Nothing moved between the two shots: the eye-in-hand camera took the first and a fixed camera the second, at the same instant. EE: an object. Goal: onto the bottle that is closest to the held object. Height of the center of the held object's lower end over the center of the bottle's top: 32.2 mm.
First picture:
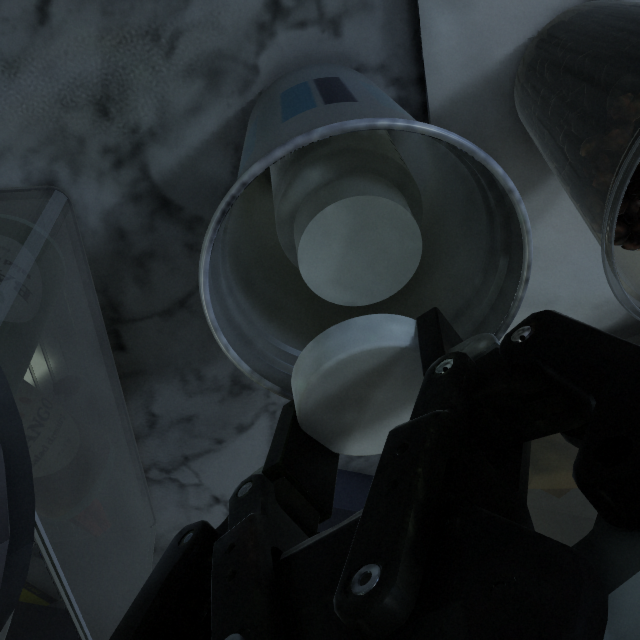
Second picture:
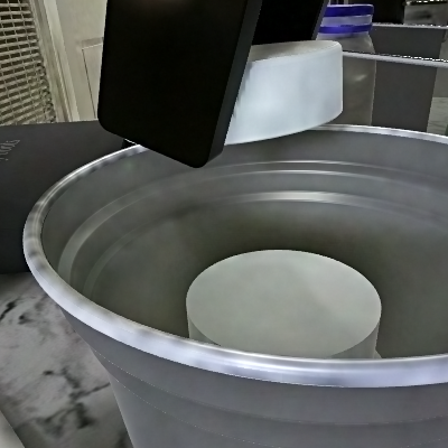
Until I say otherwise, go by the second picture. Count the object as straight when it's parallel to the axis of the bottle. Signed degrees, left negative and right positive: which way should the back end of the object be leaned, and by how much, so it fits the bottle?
+4°
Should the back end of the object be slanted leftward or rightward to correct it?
It should be slanted rightward.
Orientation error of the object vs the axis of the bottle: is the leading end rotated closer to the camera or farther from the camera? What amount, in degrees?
closer, 2 degrees
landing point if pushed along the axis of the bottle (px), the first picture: [352, 312]
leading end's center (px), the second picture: [230, 120]
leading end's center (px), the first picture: [368, 373]
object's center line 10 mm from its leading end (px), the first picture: [375, 397]
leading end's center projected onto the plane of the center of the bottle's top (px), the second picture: [234, 250]
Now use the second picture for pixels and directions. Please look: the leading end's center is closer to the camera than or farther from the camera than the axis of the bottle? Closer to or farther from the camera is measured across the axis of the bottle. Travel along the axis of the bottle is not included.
farther
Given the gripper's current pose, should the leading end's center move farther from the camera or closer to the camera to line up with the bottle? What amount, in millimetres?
closer, 20 mm
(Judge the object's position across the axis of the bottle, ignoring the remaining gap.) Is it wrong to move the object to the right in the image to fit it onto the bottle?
No
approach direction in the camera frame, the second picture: [0.05, 0.86, 0.50]
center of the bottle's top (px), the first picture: [360, 254]
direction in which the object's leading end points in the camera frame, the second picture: [0.12, 0.87, 0.47]
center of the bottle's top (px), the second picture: [281, 294]
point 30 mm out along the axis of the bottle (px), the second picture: [285, 156]
